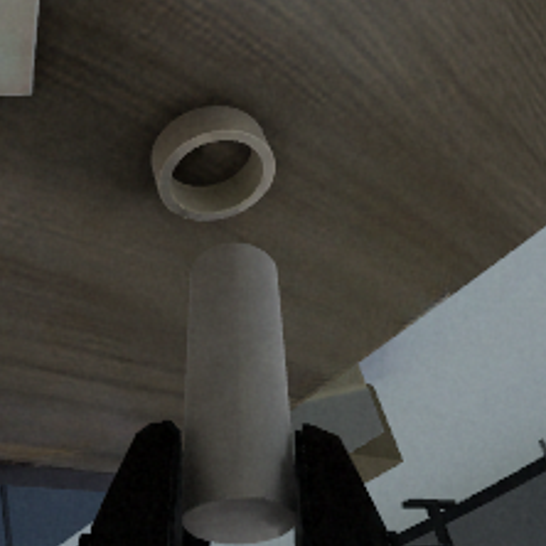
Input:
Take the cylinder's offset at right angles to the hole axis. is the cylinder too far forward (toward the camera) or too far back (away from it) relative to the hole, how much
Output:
too far back, 19 mm
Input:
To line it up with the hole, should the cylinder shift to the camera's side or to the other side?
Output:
the camera's side
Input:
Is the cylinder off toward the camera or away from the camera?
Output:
away from the camera
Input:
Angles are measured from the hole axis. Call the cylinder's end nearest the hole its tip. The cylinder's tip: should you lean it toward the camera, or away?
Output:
toward
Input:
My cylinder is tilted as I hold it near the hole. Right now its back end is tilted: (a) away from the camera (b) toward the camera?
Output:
b
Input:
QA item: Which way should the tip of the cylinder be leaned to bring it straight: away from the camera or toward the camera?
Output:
The tip should be leaned 10° toward the camera.
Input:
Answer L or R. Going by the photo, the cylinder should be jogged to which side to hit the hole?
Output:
R
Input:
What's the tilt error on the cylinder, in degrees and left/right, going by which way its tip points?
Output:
11° right
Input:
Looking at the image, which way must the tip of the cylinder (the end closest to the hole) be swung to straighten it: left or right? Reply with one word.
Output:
left
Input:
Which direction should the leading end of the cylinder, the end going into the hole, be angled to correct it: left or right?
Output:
left
